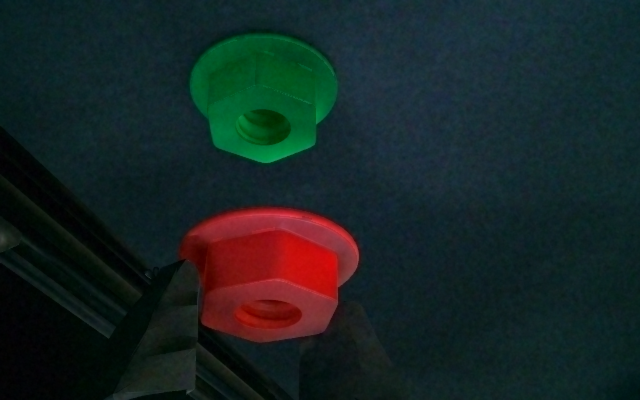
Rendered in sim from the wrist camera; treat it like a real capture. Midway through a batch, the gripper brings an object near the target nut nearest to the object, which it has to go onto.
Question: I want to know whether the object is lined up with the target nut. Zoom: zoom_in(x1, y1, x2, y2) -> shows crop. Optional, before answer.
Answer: zoom_in(90, 10, 480, 400)
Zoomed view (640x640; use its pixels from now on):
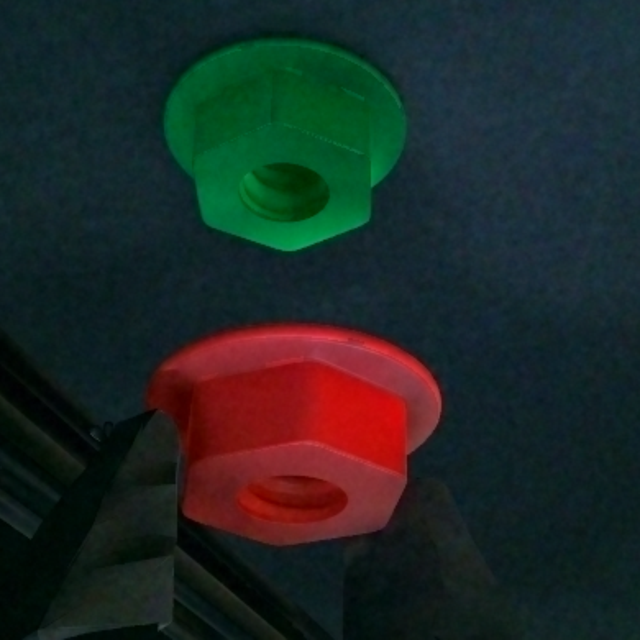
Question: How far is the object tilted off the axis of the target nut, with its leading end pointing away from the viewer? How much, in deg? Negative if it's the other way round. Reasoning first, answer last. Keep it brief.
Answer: Leading end at (294, 401)
10 mm back along its center line: (292, 477)
If it were straight, that would be at (293, 477)
The difference has a component of 0.1 px away from the viewer
At about 4.01 px/mm, that's 0.1 / 4.01 = 0.0 mm
Its back end leans asin(0.0 / 10) = 0° that way
=> 0
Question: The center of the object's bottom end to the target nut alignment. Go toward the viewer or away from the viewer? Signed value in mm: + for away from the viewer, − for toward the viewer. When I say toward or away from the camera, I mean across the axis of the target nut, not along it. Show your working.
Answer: Leading end at (294, 401), target nut at (283, 193)
Gap along the axis ≈ 34.3 mm
Pushed straight on, it lands at (299, 180)
Its miss has a component of 13.9 px toward the viewer
Scale that way ≈ 4.85 px/mm
Offset = 13.9 / 4.85 = 2.9 mm
=> +2.9
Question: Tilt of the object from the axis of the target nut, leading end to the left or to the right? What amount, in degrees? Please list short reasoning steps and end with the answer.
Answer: Leading end at (294, 401)
10 mm back along its center line: (292, 477)
If it were straight, that would be at (293, 477)
The difference has a component of 0.7 px to the left
At about 8.88 px/mm, that's 0.7 / 8.88 = 0.1 mm
Its back end leans asin(0.1 / 10) = 1° that way, so its leading end points to the right
=> right, 1°
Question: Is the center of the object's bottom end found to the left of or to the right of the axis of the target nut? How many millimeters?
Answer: right, 2.2 mm
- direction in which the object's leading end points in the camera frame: [-0.02, -0.82, 0.57]
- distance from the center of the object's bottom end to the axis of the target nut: 3.6 mm
